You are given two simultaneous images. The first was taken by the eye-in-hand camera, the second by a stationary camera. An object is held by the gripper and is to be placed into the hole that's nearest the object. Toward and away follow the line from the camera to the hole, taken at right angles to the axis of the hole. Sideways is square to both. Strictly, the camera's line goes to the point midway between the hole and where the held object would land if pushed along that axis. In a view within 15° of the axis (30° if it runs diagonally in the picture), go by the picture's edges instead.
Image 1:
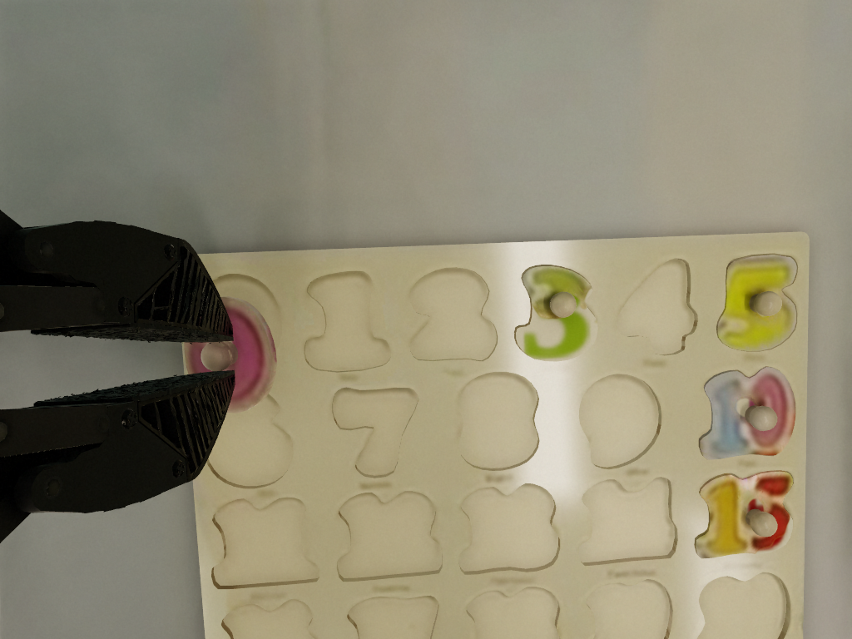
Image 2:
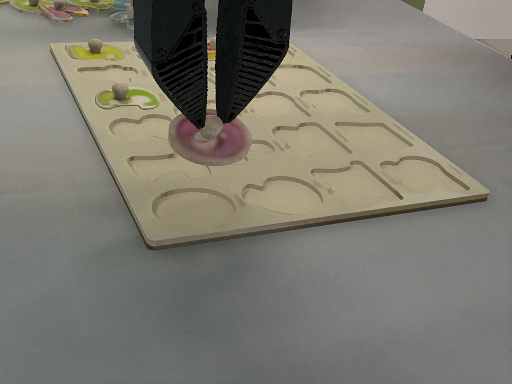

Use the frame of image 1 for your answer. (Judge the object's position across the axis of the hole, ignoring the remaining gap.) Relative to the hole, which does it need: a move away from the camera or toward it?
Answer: away
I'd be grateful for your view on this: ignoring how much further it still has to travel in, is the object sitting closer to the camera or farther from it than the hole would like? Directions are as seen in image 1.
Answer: closer
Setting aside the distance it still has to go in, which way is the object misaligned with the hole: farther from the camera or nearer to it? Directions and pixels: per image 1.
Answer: Nearer
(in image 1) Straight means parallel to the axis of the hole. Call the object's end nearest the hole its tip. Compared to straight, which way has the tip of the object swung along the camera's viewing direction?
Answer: Toward the camera
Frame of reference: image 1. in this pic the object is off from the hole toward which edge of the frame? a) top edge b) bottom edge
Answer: b
